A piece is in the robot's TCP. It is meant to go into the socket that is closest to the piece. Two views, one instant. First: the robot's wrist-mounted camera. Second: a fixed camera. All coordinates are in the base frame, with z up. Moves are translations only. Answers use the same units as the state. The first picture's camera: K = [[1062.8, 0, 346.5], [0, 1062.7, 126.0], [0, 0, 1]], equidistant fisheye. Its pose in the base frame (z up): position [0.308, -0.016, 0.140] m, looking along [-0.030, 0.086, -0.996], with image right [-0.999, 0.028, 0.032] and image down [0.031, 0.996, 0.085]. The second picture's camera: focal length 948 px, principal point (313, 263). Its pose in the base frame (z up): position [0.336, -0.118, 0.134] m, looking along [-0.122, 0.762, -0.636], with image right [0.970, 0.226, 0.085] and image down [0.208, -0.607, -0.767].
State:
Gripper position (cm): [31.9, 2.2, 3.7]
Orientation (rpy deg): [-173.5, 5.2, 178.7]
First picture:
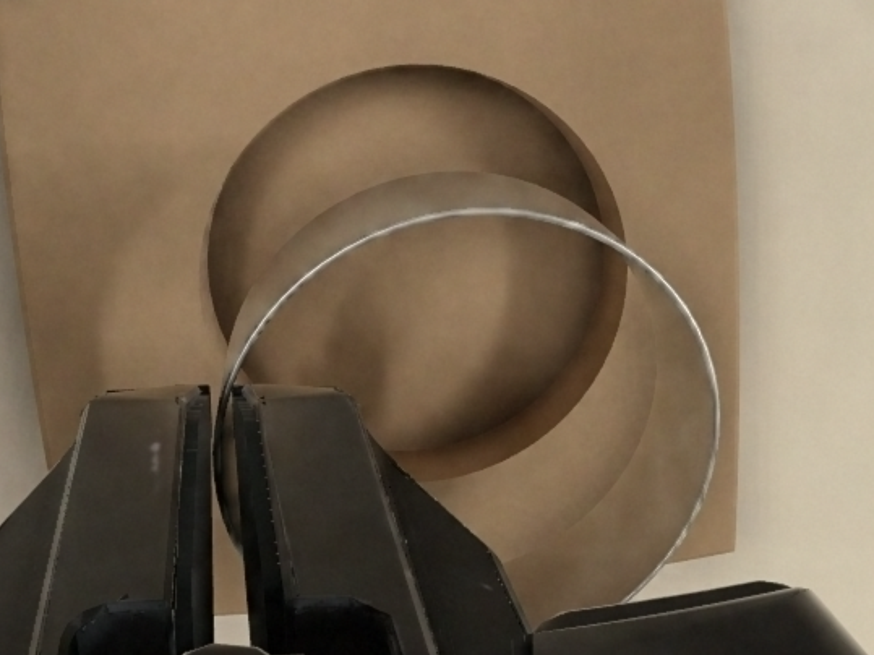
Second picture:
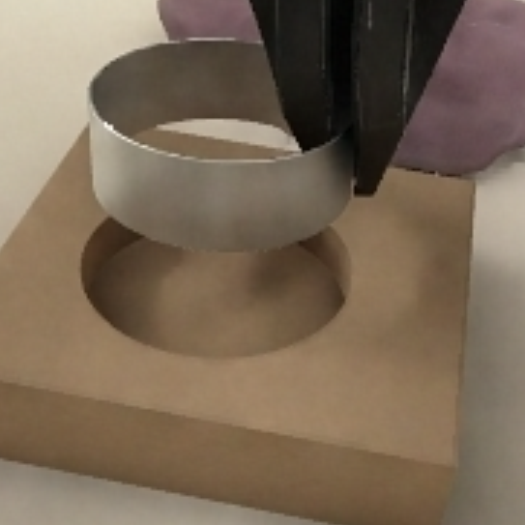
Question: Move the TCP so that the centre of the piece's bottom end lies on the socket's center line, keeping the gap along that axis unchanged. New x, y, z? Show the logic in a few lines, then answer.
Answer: Now at [31.9, 2.2, 3.7]
Move by [0.2, -0.9, 0.0]
x: 31.9 + 0.2 = 32.1
y: 2.2 - 0.9 = 1.3
z: 3.7 + 0.0 = 3.7
=> [32.1, 1.3, 3.7]
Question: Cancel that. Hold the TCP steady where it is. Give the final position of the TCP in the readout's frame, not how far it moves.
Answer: [31.9, 2.2, 3.7]
